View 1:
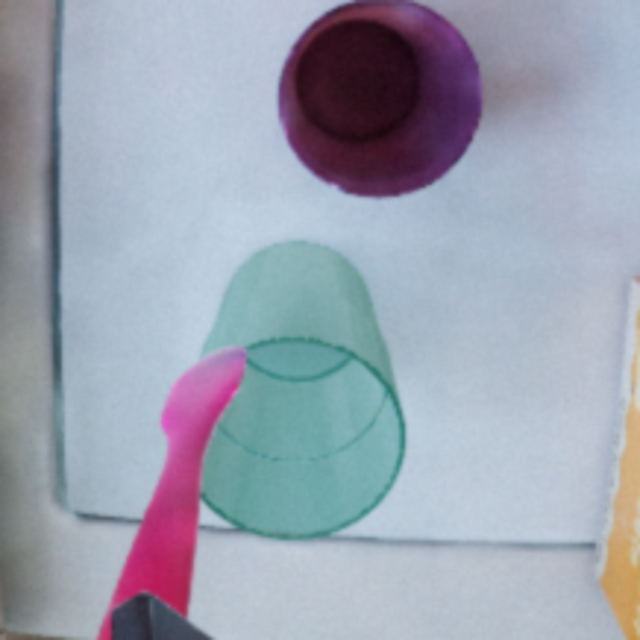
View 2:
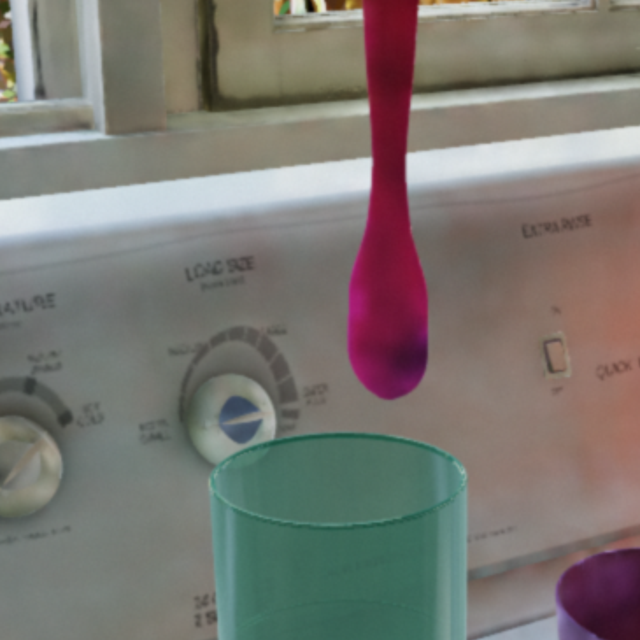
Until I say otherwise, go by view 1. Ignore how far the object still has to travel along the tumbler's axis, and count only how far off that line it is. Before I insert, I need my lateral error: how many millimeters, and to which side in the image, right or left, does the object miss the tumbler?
30 mm, left
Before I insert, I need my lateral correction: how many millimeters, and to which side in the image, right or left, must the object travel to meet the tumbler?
30 mm, right
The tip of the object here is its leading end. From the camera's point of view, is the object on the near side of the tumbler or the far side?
The near side.
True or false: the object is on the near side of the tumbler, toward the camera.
True
